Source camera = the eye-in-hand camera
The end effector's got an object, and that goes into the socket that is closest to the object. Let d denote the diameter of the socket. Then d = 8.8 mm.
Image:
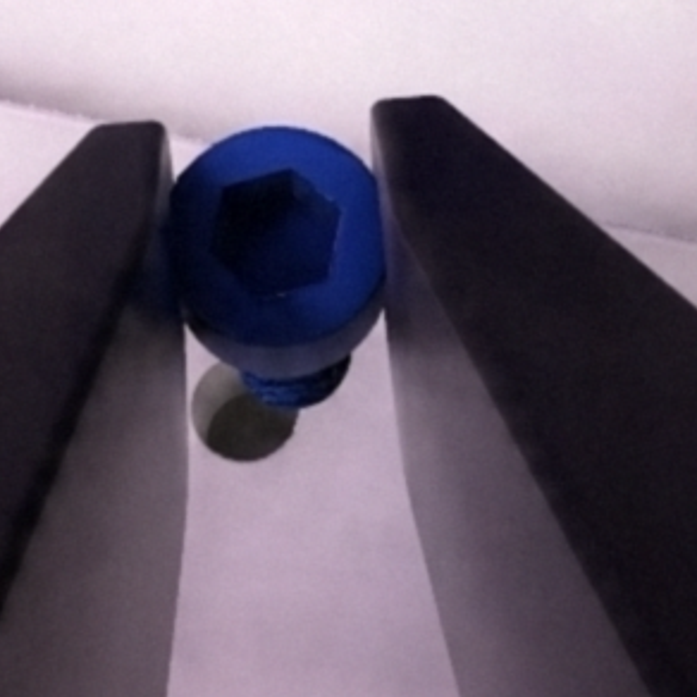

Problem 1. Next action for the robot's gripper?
Move the object 5.0 mm left and 1.9 mm up in the image. Then slide it straight in.
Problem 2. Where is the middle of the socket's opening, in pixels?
(245, 407)
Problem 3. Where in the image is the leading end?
(293, 351)
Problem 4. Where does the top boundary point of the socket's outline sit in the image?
(245, 354)
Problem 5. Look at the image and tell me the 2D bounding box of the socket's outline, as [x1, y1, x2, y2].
[192, 355, 297, 460]
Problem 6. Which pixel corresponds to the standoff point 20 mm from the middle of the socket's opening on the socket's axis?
(228, 348)
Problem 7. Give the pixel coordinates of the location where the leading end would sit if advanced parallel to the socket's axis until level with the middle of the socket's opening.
(304, 429)
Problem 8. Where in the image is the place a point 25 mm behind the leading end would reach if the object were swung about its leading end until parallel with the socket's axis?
(277, 241)
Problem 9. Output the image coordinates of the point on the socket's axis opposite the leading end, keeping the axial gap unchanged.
(221, 325)
